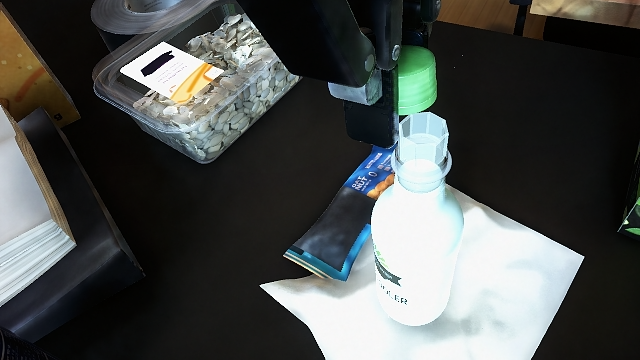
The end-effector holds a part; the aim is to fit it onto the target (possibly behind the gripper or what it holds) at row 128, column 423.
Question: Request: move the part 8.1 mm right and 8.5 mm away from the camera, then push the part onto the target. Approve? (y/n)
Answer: No. That move goes the wrong way. Swing the part's tail end 5° right and 9° toward the camera, pivoting on its bottom. Move the part 8.1 mm right and 8.5 mm toward the camera. Then guide it straight on.
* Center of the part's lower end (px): (404, 97)
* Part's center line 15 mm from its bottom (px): (401, 64)
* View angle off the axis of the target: 45°
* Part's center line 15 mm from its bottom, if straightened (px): (404, 67)
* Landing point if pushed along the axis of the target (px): (403, 114)
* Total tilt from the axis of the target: 10°
